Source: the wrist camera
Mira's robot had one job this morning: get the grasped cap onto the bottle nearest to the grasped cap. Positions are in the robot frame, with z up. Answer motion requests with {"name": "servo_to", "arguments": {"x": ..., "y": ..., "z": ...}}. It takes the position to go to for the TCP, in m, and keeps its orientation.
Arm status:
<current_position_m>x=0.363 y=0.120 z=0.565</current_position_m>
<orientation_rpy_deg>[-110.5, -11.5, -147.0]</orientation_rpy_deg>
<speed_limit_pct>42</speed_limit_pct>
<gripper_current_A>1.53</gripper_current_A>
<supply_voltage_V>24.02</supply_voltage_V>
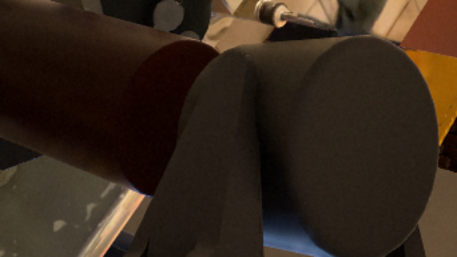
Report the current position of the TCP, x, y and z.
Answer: x=0.363 y=0.120 z=0.565
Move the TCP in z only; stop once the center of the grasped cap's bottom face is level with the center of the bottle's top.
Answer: {"name": "servo_to", "arguments": {"x": 0.363, "y": 0.120, "z": 0.548}}
